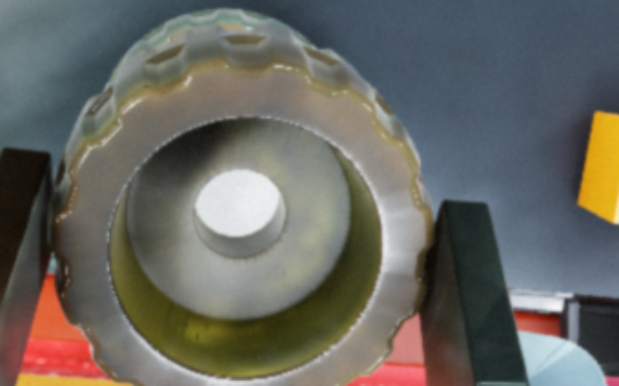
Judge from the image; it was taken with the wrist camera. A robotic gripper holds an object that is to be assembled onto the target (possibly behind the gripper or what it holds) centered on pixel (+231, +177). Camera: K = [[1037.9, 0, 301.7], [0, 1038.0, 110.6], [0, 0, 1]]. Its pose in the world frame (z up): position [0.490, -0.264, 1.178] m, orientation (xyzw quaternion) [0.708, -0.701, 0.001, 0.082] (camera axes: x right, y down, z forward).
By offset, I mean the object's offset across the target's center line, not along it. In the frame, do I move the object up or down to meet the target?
up

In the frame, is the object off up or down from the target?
down

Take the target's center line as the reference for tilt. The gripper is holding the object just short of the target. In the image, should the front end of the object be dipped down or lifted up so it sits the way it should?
down

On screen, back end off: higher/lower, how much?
Lower, 4.5°

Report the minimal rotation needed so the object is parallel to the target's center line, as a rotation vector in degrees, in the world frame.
[0, 4, 0]

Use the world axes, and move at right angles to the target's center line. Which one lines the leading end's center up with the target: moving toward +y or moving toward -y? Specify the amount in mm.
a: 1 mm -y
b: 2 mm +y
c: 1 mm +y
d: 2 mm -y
c

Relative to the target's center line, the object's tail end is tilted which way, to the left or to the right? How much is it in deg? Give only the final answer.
0.2 degrees left

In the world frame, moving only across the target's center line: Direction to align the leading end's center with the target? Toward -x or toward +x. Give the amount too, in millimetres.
2 mm +x

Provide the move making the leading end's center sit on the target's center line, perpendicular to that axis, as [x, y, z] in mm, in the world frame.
[2.4, 0.7, 0.0]

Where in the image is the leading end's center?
[236, 194]

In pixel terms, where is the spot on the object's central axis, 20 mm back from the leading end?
[242, 227]

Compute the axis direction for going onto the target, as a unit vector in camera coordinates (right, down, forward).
[-0.12, -0.12, 0.99]

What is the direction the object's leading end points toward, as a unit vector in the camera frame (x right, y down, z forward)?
[-0.11, -0.19, 0.97]

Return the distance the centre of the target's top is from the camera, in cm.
18.9 cm

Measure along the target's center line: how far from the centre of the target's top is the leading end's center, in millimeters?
Hard to tell when looking along the axis: probably 0 to 17 mm. A side view would settle it.

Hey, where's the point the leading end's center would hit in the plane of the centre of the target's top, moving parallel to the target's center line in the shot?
[235, 190]

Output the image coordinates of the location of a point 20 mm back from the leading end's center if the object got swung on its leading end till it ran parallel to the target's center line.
[243, 218]
